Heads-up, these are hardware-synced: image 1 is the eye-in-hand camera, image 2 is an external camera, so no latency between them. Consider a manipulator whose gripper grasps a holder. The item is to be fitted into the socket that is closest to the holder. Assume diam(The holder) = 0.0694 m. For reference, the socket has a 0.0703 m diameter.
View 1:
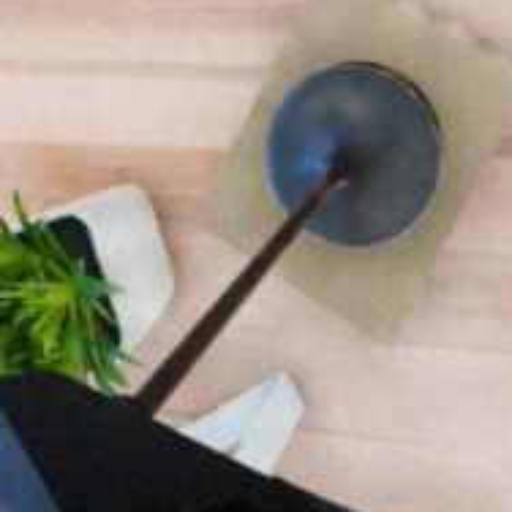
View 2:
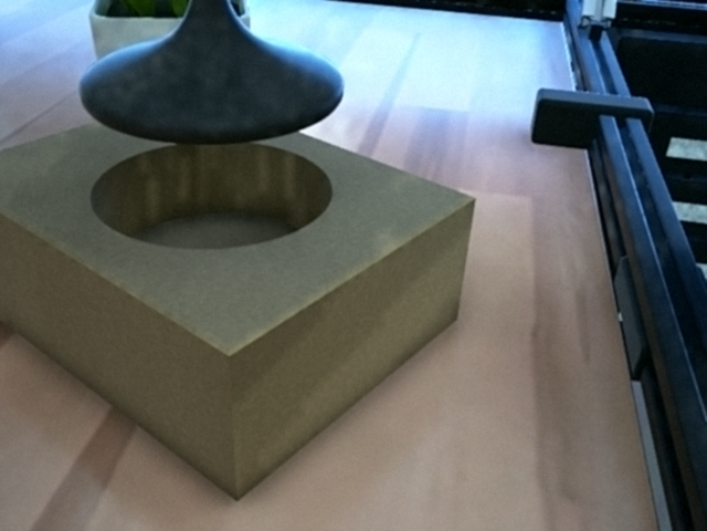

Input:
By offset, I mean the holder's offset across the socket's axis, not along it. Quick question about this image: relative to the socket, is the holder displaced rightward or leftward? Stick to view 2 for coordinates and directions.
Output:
It's displaced rightward.
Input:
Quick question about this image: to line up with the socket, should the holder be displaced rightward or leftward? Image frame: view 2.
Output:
It should be displaced leftward.
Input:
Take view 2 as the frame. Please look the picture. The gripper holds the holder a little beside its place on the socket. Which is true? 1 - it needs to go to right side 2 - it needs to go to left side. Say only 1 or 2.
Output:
2
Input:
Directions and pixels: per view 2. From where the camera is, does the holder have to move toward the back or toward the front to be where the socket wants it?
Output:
back
